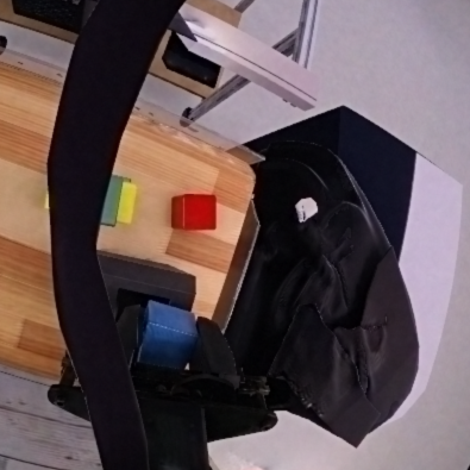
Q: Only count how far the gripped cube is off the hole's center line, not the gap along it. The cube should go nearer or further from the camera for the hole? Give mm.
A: Further, 5.9 mm.
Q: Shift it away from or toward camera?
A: Away
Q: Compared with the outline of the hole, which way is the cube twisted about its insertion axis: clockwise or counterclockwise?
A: It's twisted clockwise.
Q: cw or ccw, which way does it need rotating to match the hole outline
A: ccw
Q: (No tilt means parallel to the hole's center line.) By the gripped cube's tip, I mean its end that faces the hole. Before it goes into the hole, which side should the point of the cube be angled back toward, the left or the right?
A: It should be angled back toward the right.
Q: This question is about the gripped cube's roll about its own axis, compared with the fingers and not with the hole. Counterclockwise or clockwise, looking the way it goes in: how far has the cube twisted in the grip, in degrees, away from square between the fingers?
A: clockwise, 9 degrees
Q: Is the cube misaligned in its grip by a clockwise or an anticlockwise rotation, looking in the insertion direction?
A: Clockwise
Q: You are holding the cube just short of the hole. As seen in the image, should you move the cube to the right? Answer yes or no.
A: No
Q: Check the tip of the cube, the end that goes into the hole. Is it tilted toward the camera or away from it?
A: Away from it
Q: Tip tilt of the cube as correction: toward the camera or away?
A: As correction, the tip should be tilted 9° toward the camera.
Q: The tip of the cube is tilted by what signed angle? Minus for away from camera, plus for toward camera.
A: -9°
